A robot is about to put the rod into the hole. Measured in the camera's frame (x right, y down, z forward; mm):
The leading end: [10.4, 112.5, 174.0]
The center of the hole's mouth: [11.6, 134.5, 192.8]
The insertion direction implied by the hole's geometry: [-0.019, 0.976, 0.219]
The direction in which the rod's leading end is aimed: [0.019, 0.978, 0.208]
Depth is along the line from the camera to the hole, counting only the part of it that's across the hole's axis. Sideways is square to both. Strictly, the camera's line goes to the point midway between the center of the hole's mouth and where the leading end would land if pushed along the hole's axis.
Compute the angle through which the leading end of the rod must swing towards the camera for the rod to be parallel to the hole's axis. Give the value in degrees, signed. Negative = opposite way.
0
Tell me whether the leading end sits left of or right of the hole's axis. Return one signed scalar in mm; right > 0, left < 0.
-0.4
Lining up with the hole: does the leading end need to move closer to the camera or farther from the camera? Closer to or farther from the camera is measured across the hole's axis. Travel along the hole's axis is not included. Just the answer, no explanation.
farther
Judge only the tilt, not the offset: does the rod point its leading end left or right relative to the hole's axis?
right
